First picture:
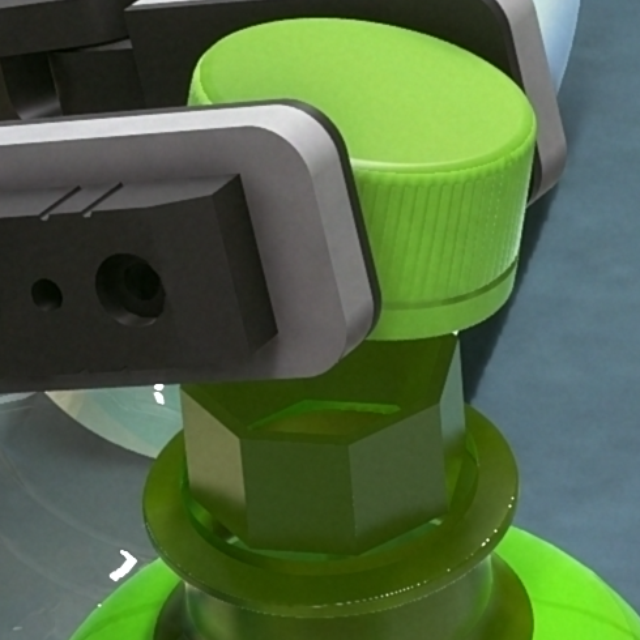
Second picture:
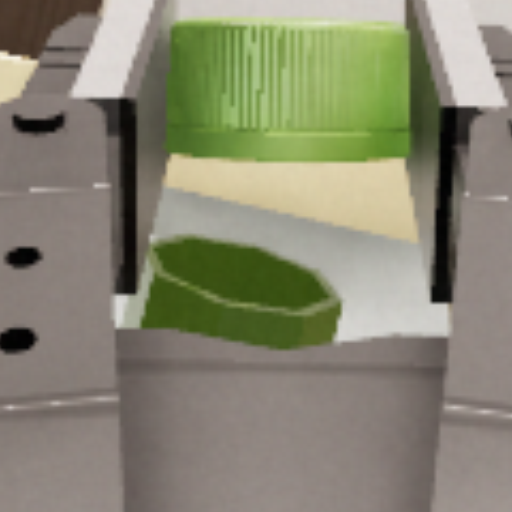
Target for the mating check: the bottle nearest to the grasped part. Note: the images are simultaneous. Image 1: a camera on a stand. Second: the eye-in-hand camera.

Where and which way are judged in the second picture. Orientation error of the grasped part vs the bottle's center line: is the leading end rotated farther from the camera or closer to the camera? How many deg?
Closer, 7 deg
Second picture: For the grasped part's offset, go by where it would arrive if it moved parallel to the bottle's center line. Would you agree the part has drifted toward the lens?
No
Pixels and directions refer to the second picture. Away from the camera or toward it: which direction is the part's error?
Away from the camera.
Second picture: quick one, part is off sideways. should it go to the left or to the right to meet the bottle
to the left
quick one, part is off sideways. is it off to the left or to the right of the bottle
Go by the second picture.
to the right
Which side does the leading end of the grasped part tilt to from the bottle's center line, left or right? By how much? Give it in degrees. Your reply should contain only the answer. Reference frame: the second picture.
Right, 13 deg
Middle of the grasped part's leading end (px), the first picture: x=339, y=254
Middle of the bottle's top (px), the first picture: x=318, y=362
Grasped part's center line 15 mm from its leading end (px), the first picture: x=365, y=98
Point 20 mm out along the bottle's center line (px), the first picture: x=302, y=175
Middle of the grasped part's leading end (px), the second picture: x=287, y=152
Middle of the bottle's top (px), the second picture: x=241, y=272
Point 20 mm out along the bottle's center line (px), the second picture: x=282, y=106
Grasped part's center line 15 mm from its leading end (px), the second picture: x=289, y=28
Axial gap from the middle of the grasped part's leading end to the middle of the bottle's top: 14.1 mm
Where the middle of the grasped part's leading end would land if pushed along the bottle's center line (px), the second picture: x=259, y=265
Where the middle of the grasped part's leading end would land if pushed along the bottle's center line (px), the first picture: x=350, y=386
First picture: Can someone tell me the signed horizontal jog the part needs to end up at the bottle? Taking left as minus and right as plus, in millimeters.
-2.6 mm
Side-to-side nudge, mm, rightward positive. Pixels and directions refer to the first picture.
-2.6 mm
